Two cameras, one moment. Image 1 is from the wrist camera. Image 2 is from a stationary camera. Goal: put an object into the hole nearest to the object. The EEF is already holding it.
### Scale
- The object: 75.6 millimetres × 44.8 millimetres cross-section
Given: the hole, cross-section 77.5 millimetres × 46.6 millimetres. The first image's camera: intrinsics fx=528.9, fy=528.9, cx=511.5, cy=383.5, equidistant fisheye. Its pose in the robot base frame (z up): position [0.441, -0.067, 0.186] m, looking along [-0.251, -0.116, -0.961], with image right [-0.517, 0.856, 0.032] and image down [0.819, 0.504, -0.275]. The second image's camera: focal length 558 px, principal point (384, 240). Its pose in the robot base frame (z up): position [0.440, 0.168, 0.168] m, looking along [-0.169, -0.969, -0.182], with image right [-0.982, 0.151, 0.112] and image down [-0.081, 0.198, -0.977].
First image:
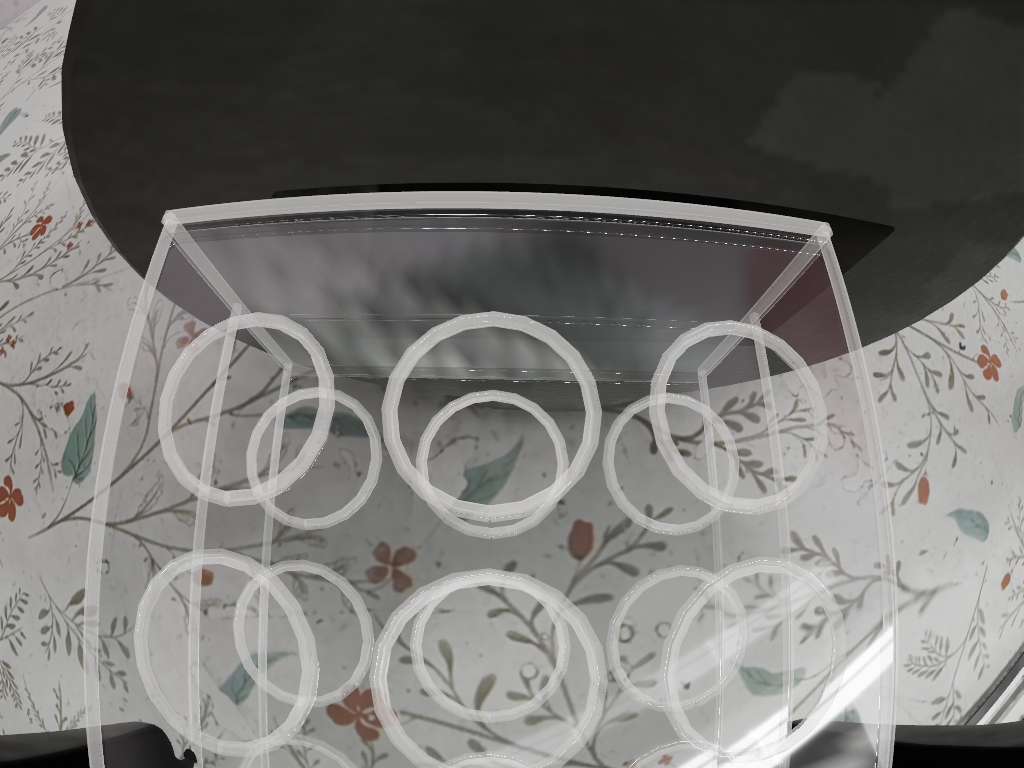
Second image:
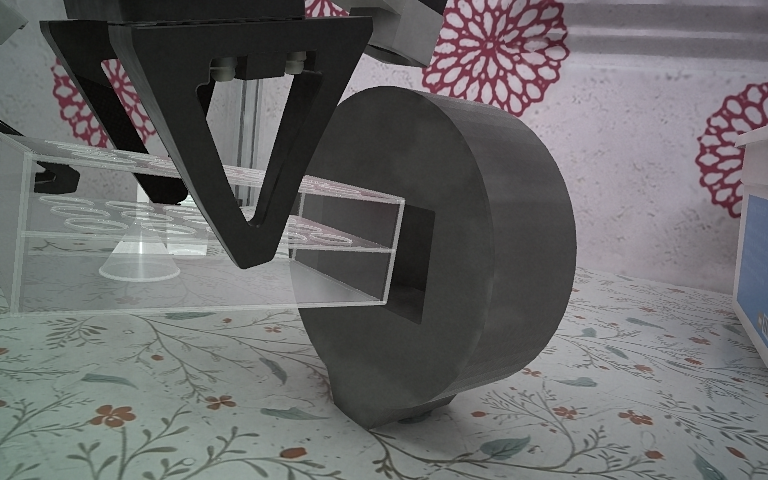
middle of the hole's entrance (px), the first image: (587, 284)
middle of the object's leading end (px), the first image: (495, 300)
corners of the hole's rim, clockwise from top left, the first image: (269, 191), (898, 227), (754, 346), (360, 338)
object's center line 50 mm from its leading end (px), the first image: (489, 699)
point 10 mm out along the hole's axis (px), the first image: (591, 348)
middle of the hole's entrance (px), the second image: (368, 248)
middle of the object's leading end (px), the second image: (343, 233)
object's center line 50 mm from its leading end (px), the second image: (242, 227)
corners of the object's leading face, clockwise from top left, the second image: (307, 175), (406, 198), (387, 305), (293, 261)
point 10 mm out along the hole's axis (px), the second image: (350, 248)
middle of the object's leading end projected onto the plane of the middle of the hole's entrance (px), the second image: (351, 233)
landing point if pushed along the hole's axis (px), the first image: (495, 269)

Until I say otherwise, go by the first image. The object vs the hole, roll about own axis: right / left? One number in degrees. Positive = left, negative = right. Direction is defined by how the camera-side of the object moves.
0.0

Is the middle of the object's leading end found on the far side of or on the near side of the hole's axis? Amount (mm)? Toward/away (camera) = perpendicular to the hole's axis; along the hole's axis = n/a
near side, 5 mm

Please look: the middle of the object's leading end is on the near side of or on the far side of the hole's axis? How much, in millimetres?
near side, 5 mm

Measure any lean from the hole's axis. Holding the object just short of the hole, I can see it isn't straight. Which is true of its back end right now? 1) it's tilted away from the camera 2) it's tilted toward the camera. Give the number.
2

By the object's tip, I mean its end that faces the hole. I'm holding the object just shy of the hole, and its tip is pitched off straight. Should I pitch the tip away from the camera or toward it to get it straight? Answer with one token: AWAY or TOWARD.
TOWARD

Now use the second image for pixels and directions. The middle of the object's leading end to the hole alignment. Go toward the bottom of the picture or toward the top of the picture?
down

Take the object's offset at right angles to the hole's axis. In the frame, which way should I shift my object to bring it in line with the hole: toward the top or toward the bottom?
bottom
